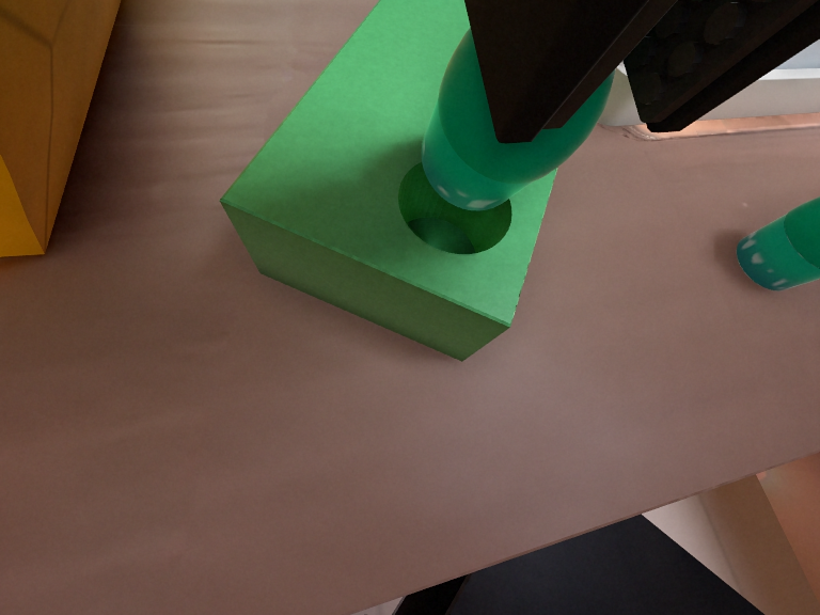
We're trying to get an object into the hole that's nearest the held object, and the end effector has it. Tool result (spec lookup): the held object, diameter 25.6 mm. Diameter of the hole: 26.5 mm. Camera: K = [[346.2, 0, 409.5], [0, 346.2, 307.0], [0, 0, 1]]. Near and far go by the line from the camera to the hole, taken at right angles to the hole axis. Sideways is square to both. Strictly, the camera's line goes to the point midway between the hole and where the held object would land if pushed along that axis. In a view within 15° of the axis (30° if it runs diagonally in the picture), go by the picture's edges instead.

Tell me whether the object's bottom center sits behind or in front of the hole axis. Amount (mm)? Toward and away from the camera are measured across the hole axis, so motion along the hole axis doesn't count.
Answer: 9 mm behind
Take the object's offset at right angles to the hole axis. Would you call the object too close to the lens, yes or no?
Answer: No
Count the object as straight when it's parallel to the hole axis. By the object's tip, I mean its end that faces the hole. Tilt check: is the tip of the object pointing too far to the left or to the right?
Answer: left
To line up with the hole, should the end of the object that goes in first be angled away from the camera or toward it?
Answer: toward
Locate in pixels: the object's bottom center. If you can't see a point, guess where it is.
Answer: [471, 160]
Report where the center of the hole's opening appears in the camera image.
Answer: [456, 202]
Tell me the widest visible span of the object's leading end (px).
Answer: 106
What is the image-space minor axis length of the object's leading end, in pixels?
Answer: 94
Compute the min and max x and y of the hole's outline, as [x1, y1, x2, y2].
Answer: [398, 156, 511, 254]
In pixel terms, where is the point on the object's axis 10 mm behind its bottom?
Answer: [490, 136]
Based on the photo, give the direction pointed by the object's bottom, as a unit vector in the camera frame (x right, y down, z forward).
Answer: [-0.20, 0.07, 0.98]
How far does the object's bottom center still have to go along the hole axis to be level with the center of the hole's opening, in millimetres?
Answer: 4 mm
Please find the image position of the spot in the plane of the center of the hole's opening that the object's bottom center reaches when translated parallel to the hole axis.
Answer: [465, 174]
